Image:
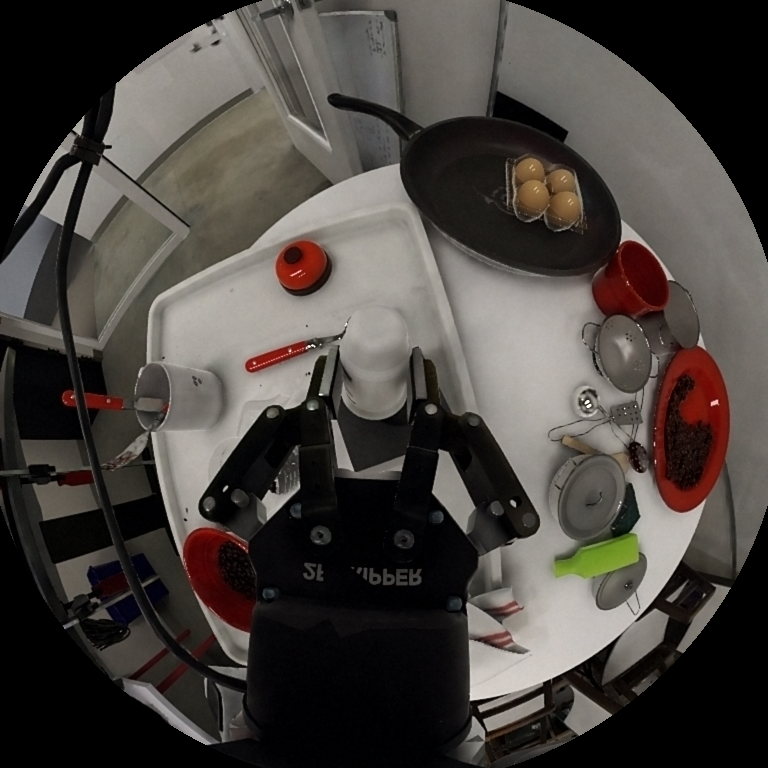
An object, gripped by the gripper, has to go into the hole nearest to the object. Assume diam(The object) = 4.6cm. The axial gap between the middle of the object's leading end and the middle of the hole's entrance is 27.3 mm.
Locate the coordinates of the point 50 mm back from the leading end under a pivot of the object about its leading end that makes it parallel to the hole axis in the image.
(375, 347)
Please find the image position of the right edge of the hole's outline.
(426, 401)
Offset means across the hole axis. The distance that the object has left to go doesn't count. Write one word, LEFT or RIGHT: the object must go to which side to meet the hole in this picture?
RIGHT
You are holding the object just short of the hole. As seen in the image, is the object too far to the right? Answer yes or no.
No
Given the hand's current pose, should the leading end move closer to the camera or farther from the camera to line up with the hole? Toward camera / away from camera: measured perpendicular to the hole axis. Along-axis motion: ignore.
Farther
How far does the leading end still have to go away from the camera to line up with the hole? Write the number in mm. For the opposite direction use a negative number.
7.1
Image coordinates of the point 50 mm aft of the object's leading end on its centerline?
(376, 346)
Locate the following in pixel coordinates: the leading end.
(374, 388)
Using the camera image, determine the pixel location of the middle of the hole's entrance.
(397, 397)
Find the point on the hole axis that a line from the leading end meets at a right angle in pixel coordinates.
(400, 381)
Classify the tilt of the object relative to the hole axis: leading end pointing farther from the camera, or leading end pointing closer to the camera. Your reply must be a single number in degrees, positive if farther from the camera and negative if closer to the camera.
-1
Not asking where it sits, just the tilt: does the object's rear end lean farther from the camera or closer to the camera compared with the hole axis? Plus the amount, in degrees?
Farther, 1°
